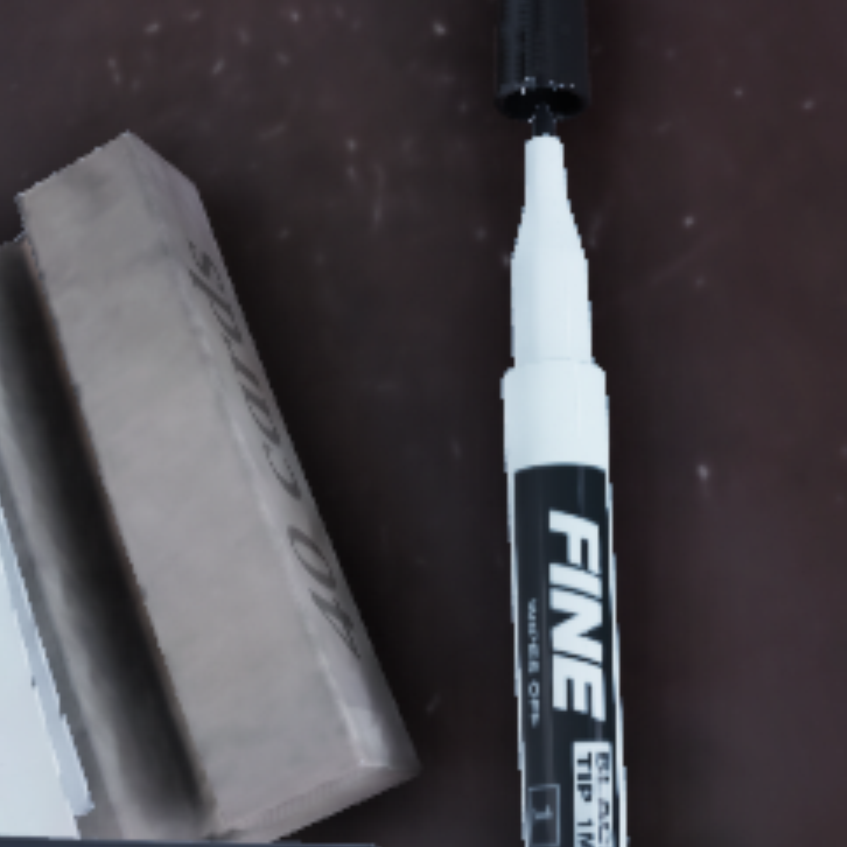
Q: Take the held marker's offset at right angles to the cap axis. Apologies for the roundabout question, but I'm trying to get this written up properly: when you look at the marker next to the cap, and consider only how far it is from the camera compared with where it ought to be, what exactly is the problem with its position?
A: It's too close to the camera
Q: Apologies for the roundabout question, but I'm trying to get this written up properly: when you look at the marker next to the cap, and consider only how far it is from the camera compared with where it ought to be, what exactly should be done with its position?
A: Move it farther from the camera
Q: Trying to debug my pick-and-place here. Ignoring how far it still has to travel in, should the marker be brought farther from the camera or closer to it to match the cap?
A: Farther
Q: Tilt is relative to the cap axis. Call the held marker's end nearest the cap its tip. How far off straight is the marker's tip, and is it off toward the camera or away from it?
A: 4°, away from the camera
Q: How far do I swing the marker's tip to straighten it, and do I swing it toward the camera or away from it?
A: 4°, toward the camera
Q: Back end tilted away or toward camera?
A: toward
